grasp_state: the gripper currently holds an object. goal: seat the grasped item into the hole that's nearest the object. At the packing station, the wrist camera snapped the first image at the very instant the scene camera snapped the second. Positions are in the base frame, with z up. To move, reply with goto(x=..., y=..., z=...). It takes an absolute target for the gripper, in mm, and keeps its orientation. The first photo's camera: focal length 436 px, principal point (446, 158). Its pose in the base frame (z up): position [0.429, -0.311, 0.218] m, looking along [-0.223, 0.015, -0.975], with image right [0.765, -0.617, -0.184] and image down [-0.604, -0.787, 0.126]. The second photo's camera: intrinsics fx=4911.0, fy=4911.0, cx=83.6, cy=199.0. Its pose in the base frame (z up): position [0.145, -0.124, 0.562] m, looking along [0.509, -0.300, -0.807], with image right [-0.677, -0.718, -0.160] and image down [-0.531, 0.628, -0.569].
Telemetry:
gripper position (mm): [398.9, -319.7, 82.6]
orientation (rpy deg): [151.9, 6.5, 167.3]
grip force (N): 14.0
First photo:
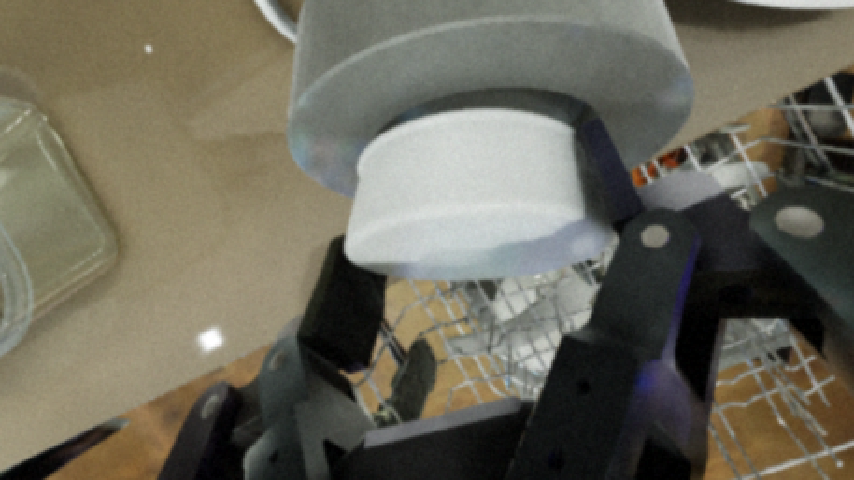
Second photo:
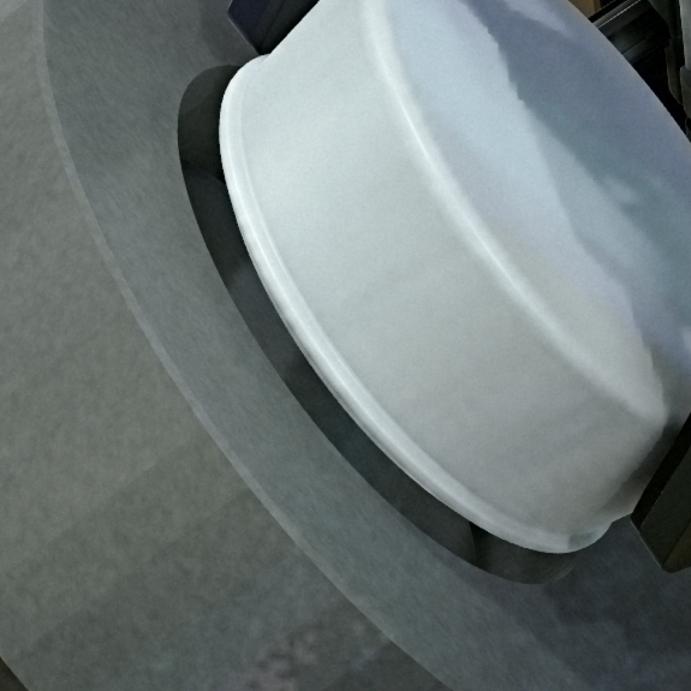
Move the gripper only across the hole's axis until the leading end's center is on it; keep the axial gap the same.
goto(x=401.5, y=-323.8, z=78.6)
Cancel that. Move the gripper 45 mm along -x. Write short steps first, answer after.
Now at [398.9, -319.7, 82.6]
Move by [-45.0, 0.0, 0.0]
x: 398.9 - 45.0 = 353.9
y: -319.7 + 0.0 = -319.7
z: 82.6 + 0.0 = 82.6
Answer: goto(x=353.9, y=-319.7, z=82.6)
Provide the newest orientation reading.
[151.9, 6.5, 167.3]
